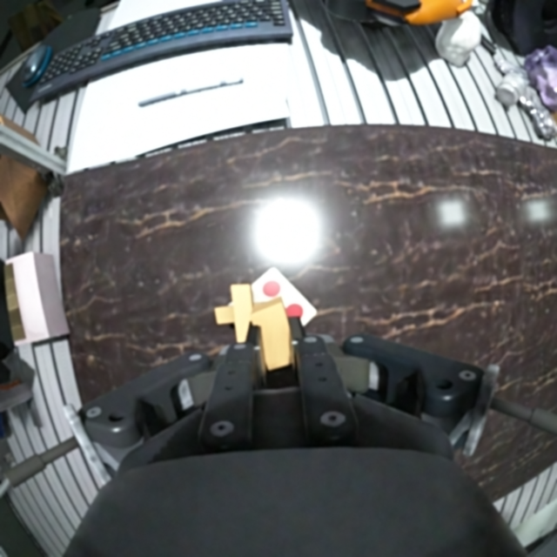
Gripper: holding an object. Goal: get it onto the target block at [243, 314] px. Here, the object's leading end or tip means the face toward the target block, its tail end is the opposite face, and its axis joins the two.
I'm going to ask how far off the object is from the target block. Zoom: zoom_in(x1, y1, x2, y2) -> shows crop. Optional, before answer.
zoom_in(210, 260, 340, 390)
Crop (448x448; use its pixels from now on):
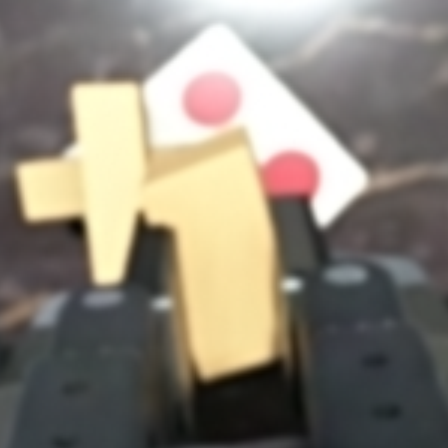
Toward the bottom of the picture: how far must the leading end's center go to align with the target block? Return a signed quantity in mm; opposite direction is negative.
-4
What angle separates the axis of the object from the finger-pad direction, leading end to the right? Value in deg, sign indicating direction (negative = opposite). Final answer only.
2
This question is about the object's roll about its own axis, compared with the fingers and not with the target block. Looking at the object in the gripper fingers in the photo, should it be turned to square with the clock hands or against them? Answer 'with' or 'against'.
with
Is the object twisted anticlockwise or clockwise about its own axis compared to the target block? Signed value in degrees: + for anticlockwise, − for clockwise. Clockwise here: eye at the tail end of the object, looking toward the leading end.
10
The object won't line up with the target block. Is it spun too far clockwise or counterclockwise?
It's spun 10° too far counterclockwise.
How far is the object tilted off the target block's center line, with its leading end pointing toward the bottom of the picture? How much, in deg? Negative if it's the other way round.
-14
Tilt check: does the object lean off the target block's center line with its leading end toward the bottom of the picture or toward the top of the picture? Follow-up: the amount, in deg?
14° up
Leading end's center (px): (225, 233)
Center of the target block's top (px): (115, 187)
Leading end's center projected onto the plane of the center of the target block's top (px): (228, 210)
